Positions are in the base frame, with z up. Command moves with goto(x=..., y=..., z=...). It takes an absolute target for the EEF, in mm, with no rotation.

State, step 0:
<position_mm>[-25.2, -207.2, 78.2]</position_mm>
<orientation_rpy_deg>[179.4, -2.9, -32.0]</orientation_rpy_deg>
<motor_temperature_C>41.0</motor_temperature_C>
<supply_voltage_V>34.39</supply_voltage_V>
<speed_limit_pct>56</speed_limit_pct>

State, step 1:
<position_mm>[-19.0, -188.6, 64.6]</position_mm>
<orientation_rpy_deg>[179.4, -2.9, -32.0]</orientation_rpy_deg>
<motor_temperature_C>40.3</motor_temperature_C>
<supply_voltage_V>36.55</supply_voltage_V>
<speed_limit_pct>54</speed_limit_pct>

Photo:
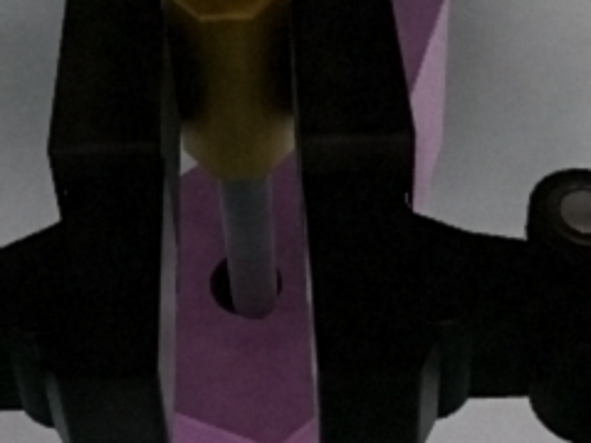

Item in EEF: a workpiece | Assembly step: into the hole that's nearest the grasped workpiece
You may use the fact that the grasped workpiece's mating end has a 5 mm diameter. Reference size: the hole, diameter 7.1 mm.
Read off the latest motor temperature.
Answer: 40.3 C
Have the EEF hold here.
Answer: goto(x=-19.0, y=-188.6, z=64.6)
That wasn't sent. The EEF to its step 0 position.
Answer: goto(x=-25.2, y=-207.2, z=78.2)
